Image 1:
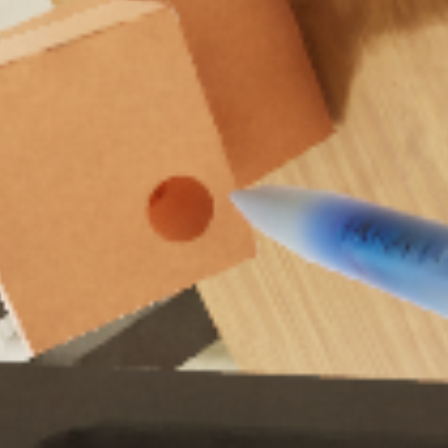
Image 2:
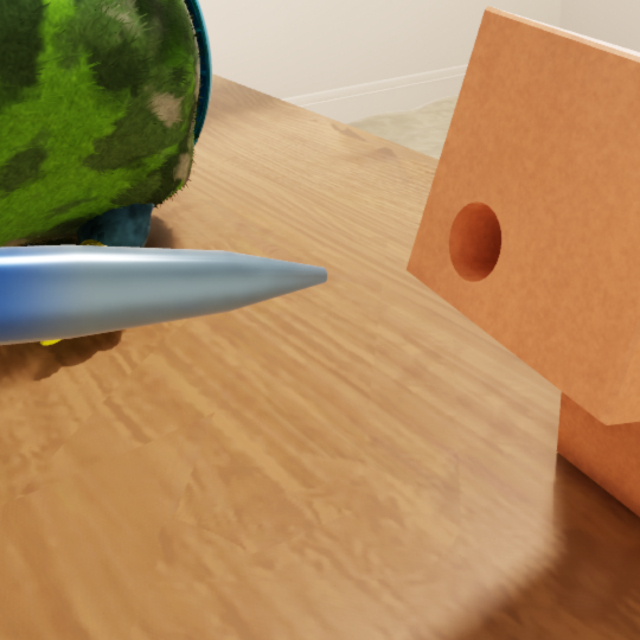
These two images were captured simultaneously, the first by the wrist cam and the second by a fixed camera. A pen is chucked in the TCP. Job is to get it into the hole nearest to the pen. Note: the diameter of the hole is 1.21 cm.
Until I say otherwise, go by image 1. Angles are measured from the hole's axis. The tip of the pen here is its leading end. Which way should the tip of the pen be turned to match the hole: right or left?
Right
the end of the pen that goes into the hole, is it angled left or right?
left
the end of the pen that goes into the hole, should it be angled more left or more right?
right
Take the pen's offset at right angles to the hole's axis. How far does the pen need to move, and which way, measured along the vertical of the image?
7.4 mm toward the bottom
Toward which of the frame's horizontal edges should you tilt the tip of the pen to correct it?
Toward the top edge
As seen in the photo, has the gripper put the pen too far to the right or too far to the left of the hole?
It has put it too far to the right.
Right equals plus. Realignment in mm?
-1.3 mm
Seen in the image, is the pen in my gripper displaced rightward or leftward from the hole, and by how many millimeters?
Rightward, 1.3 mm
